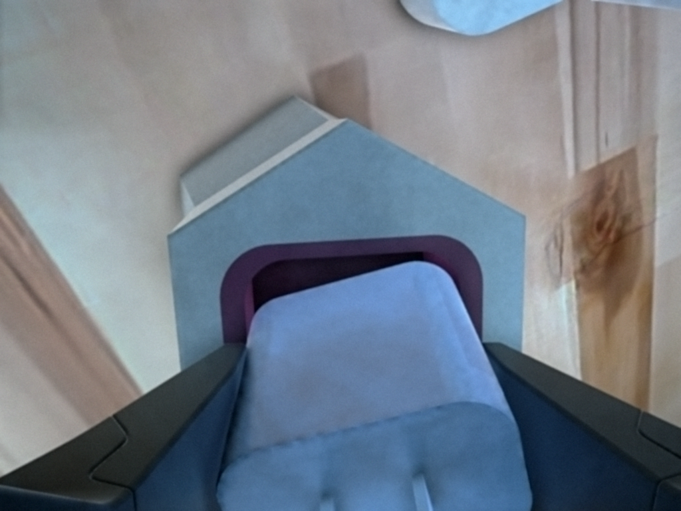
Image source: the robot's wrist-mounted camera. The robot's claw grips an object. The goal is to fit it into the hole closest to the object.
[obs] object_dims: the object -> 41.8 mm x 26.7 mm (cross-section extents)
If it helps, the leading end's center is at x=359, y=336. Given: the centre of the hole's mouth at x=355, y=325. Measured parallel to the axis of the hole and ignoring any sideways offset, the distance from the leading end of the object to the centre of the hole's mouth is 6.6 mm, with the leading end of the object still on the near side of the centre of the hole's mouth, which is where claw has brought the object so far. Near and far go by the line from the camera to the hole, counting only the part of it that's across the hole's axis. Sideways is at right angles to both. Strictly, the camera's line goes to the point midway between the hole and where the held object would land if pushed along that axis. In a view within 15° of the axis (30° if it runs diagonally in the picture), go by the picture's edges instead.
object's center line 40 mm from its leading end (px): x=374, y=486
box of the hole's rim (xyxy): [245, 251, 460, 397]
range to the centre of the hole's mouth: 12.8 cm
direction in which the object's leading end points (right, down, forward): [-0.03, -0.40, 0.91]
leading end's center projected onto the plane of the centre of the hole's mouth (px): x=355, y=325
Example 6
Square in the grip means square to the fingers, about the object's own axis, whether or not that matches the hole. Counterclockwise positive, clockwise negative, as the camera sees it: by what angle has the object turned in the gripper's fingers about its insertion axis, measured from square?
17°
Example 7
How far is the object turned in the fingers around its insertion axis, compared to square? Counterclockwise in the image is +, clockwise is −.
17°
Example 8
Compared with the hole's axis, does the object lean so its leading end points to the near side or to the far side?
near side
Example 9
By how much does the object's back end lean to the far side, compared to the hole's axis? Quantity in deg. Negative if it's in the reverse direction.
9
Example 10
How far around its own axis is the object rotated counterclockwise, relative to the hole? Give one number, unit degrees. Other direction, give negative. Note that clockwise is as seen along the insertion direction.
15
